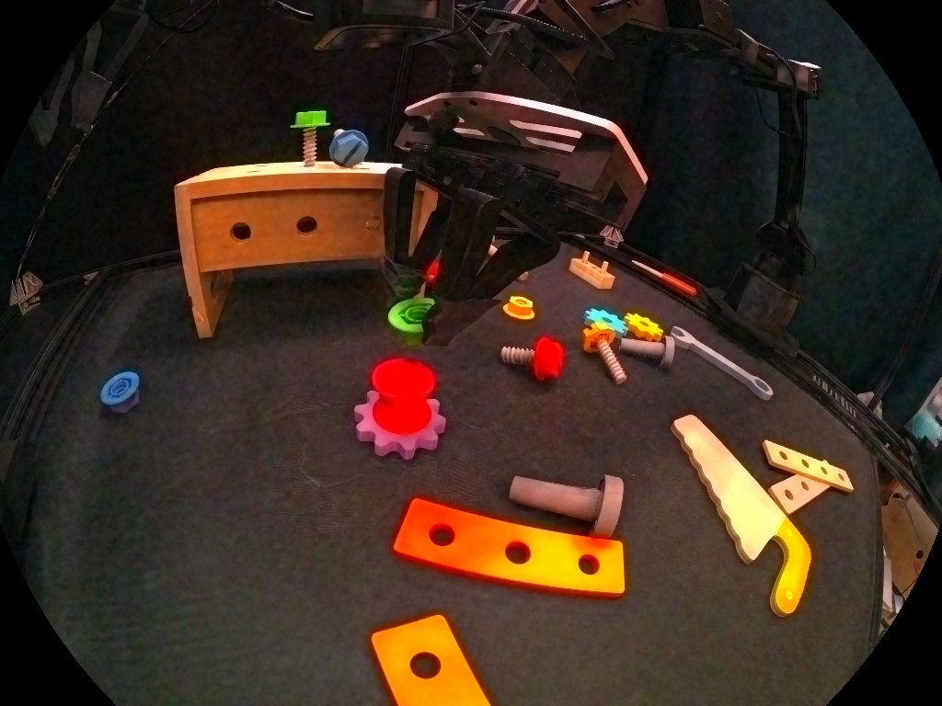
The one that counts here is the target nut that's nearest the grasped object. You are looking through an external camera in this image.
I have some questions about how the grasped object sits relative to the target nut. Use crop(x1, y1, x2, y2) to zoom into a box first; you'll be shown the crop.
crop(330, 300, 480, 450)
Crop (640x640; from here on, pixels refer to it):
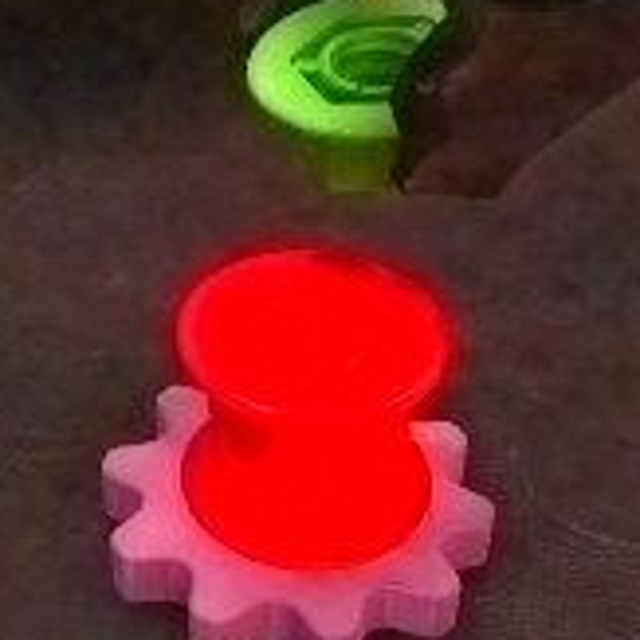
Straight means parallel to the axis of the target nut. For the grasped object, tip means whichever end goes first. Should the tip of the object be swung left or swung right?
It should be swung left.
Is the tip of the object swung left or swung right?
It's swung right.
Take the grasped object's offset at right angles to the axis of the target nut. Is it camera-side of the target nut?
No.
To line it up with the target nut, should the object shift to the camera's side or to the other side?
the camera's side
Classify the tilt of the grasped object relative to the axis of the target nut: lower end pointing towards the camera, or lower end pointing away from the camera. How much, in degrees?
4.8 degrees away
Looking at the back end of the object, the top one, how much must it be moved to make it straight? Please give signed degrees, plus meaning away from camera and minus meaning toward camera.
+4.8°
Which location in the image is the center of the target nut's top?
[314, 327]
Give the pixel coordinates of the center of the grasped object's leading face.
[384, 136]
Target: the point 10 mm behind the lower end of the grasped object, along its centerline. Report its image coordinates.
[381, 73]
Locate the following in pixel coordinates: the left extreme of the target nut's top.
[177, 314]
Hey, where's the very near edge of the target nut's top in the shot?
[304, 419]
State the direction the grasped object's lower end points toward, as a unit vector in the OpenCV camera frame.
[-0.05, 0.78, 0.63]
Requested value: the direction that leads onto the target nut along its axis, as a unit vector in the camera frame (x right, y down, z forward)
[-0.17, 0.82, 0.54]
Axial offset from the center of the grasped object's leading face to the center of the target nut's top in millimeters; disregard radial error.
16.8 mm
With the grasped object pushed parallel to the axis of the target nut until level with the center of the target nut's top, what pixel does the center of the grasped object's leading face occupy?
[373, 239]
